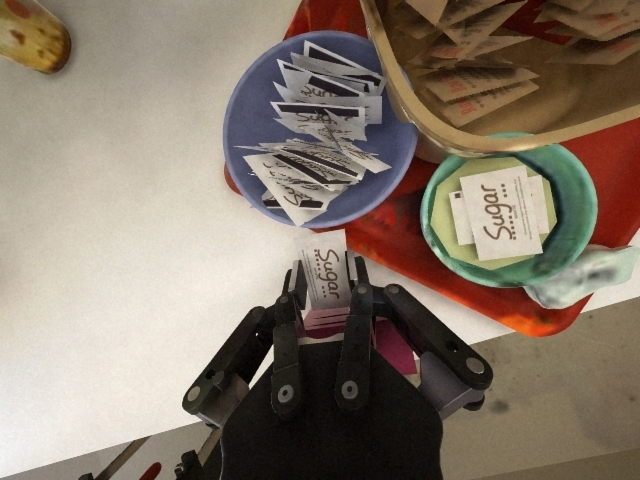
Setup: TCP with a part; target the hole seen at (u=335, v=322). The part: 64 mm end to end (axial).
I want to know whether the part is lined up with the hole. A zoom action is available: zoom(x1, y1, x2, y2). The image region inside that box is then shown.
zoom(260, 200, 410, 350)
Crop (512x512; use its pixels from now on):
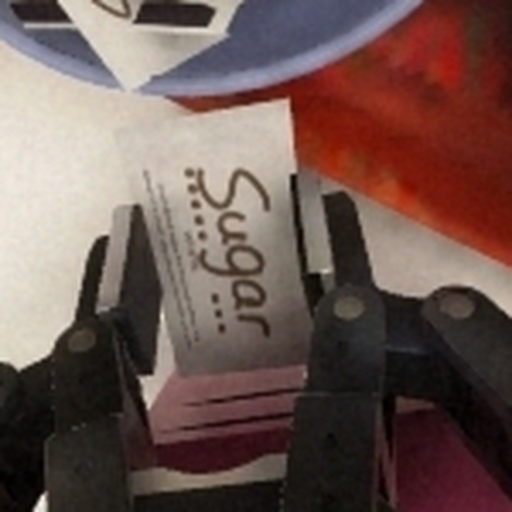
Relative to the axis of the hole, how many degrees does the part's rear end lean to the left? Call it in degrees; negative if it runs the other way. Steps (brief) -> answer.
Leading end at [246, 371]
50 mm back along its center line: [209, 171]
If it were straight, that would be at [205, 169]
The difference has a component of 4.0 px to the right
At about 4.17 px/mm, that's 4.0 / 4.17 = 1.0 mm
Its rear end leans asin(1.0 / 50) = 1° that way, so its leading end points to the left
Answer: -1
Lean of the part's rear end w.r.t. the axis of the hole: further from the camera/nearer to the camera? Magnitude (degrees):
Nearer, 7°
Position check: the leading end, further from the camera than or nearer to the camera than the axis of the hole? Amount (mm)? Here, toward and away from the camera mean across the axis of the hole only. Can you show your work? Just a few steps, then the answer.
Leading end at [246, 371], hole at [258, 418]
Gap along the axis ≈ 3.0 mm
Pushed straight in, it lands at [248, 383]
Its miss has a component of 36.4 px further from the camera
Scale that way ≈ 1.59 px/mm
Offset = 36.4 / 1.59 = 22.9 mm
Answer: Further, 22.9 mm
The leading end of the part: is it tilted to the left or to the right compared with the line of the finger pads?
Left
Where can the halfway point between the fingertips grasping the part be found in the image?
[224, 210]
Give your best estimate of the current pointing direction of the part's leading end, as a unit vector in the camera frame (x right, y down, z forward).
[0.18, 0.98, 0.11]
